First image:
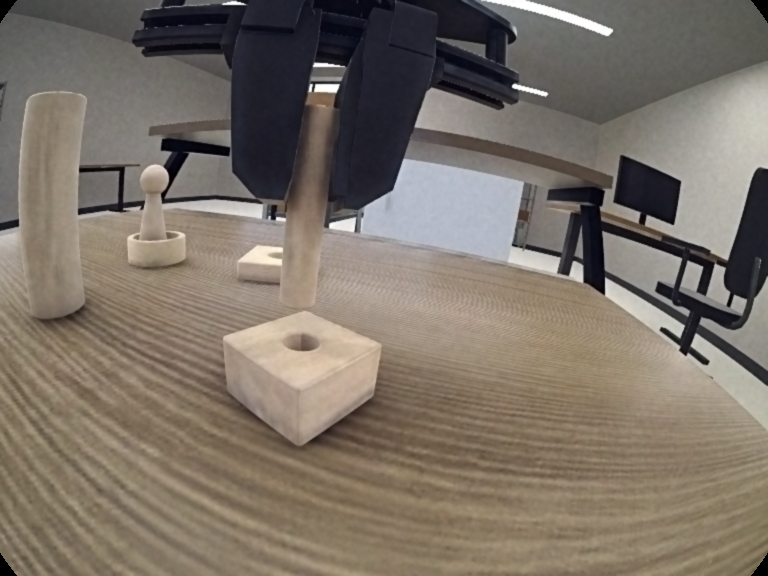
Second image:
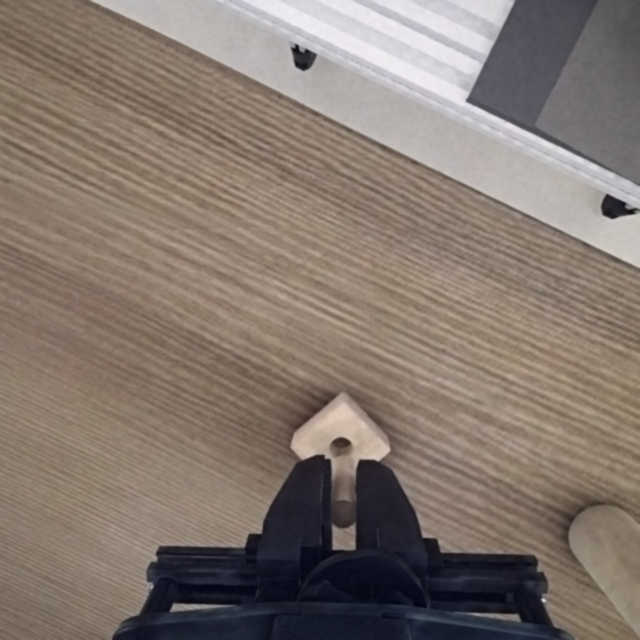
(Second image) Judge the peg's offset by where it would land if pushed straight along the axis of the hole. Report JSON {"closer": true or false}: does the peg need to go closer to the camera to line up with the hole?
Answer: {"closer": true}
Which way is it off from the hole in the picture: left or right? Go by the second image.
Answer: Right
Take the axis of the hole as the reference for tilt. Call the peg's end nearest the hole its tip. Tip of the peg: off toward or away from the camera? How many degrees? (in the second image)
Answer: Away, 5°
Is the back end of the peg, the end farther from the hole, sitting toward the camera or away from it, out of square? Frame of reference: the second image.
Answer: Toward the camera
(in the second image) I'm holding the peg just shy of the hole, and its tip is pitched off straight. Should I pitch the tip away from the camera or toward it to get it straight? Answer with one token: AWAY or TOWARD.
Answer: TOWARD
